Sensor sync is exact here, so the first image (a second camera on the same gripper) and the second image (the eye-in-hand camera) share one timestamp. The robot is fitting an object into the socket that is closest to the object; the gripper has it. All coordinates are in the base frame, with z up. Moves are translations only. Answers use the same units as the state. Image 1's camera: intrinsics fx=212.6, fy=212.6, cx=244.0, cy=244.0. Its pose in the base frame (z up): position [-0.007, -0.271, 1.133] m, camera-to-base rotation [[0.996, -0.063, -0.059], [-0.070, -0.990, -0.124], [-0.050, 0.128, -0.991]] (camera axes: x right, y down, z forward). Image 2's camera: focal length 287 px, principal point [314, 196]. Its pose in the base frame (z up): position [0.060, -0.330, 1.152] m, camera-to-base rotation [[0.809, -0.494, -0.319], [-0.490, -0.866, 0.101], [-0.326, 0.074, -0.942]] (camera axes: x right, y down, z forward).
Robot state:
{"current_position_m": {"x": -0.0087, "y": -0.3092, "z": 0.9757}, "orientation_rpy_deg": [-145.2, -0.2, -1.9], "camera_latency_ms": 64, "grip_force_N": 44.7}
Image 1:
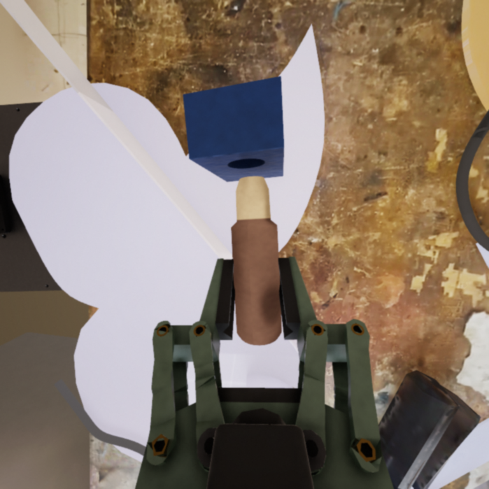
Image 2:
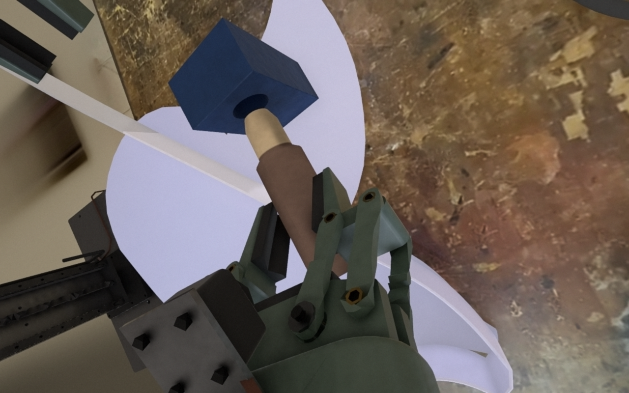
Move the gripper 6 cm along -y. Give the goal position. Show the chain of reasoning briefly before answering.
Now at {"x": -0.0087, "y": -0.3092, "z": 0.9757}
Move by {"x": 0.0000, "y": -0.0600, "z": 0.0000}
x: -0.0087 + 0.0000 = -0.0087
y: -0.3092 - 0.0600 = -0.3692
z: 0.9757 + 0.0000 = 0.9757
=> {"x": -0.0087, "y": -0.3692, "z": 0.9757}
